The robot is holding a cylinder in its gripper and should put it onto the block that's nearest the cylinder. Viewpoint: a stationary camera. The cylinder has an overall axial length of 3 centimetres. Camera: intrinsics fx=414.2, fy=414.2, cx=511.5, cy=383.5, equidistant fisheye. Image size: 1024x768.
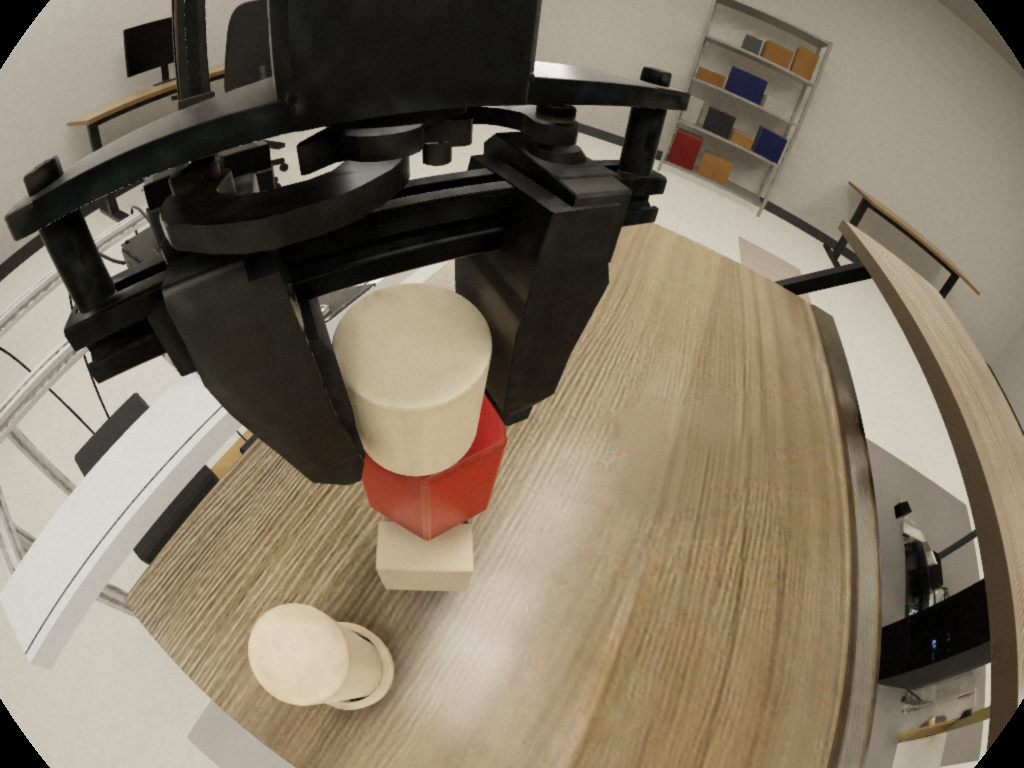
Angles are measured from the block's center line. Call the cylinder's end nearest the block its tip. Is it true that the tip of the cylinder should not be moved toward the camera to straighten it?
No

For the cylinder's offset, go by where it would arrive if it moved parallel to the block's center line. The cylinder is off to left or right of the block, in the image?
Left

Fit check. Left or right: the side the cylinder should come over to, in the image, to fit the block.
Right

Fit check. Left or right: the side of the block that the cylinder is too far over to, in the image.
Left

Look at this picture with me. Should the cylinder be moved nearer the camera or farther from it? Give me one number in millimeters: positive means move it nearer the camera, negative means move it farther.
-7 mm

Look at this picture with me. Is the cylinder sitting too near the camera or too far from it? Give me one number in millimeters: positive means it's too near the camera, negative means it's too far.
+7 mm
